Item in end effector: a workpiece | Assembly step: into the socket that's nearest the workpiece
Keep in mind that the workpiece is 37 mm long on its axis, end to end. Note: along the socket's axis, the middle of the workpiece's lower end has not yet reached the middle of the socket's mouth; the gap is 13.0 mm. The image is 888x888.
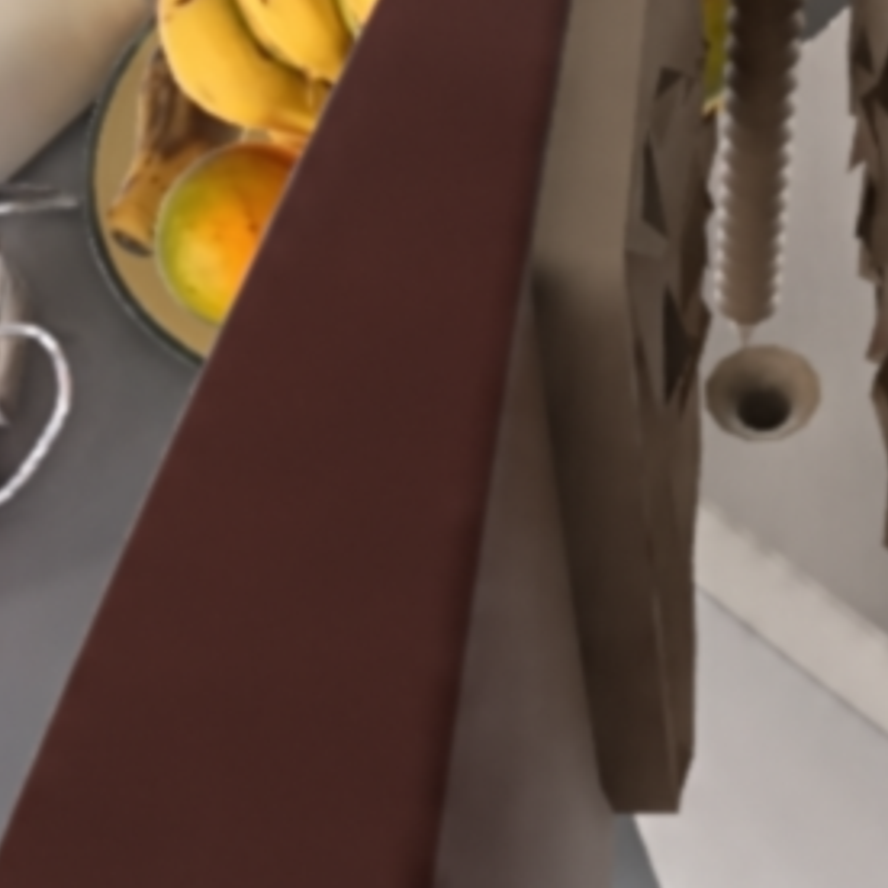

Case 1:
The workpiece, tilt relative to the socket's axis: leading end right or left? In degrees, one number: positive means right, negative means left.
-5
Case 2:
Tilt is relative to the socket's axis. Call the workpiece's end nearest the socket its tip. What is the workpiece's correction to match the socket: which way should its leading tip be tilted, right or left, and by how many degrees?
Right, 5 degrees
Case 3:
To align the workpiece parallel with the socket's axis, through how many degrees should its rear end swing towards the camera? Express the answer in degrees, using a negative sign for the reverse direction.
-1
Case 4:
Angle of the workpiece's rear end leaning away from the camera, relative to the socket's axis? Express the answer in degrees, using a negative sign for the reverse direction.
-1
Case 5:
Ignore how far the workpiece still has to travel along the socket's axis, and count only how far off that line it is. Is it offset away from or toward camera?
Toward
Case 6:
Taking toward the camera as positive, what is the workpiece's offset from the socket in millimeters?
5.1 mm
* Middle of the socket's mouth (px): [762, 392]
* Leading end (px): [743, 347]
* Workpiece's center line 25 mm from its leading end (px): [763, 43]
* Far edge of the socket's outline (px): [759, 351]
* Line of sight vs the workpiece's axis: 34 deg
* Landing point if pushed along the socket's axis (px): [753, 459]
